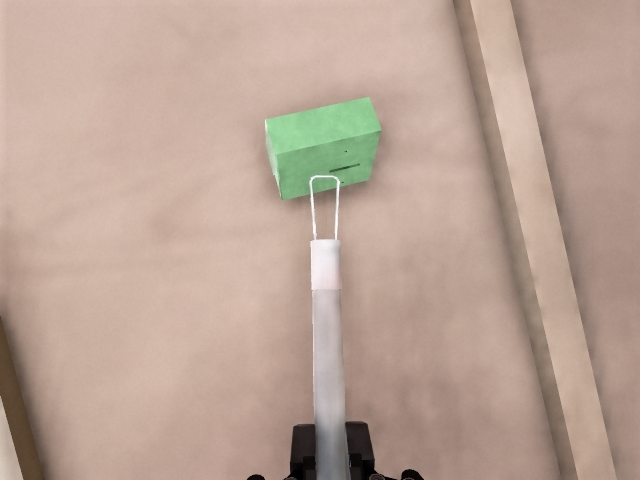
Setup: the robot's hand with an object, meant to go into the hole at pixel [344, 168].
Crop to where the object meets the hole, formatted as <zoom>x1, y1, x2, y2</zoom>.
<zoom>250, 140, 380, 270</zoom>
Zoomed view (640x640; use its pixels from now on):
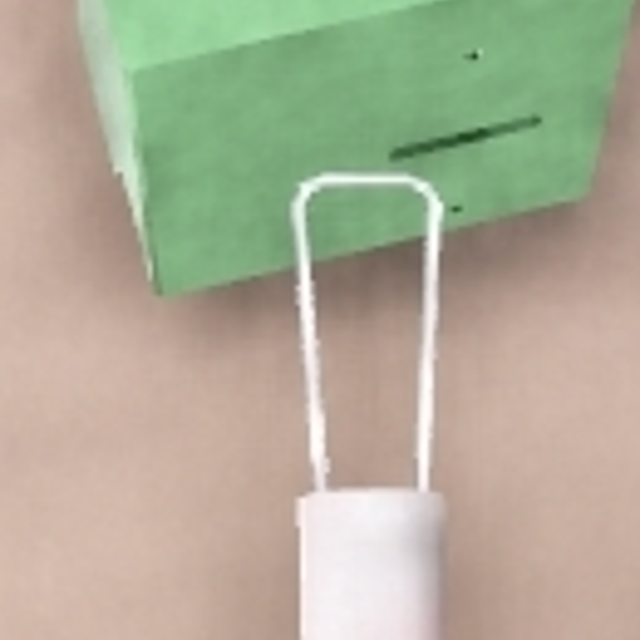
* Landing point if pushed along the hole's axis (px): [359, 153]
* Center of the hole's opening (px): [464, 138]
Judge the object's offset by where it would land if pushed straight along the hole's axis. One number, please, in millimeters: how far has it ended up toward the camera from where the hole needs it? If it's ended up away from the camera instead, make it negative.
+3.6 mm
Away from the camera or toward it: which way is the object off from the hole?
toward
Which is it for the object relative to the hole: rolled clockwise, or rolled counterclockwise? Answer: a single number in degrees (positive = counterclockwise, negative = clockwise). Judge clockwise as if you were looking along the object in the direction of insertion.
-1
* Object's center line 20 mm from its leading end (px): [371, 400]
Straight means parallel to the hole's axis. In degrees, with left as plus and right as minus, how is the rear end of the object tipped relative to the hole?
+15°
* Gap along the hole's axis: 2.0 mm
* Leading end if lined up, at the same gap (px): [471, 158]
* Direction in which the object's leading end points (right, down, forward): [-0.02, -0.98, 0.20]
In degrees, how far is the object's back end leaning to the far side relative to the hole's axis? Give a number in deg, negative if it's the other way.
7
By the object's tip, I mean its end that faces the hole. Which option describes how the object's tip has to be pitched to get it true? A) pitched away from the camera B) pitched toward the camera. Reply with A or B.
A
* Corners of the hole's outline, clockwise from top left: [388, 150], [541, 114], [539, 126], [388, 162]
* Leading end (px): [365, 173]
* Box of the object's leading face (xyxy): [300, 171, 431, 175]
